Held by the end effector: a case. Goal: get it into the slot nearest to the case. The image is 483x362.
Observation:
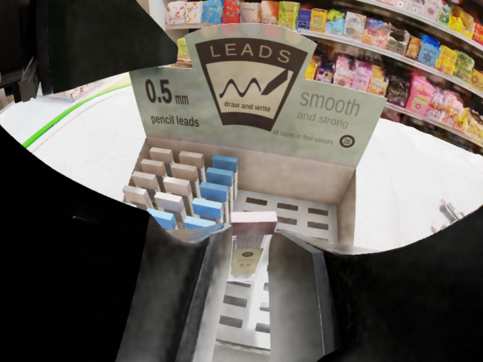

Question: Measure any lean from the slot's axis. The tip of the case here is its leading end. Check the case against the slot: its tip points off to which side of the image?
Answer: Left
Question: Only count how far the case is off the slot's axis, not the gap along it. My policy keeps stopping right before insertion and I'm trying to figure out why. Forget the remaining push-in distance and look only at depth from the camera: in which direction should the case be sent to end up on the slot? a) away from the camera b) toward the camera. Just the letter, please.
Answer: b
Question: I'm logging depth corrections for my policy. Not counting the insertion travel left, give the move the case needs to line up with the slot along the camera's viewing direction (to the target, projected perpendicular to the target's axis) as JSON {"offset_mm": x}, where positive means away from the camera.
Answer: {"offset_mm": -1.5}
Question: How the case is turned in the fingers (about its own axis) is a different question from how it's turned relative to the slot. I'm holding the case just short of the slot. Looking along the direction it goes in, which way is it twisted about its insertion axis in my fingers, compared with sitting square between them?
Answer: Counterclockwise
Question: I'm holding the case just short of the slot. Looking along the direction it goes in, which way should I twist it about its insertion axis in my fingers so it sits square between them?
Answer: Clockwise
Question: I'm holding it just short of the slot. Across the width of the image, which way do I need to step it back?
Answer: To the left.
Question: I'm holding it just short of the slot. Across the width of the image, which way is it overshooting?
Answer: To the right.
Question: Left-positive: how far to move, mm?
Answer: 1.8 mm
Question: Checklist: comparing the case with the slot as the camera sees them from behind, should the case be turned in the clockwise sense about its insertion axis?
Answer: Yes
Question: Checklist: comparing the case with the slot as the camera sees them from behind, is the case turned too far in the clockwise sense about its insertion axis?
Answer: No
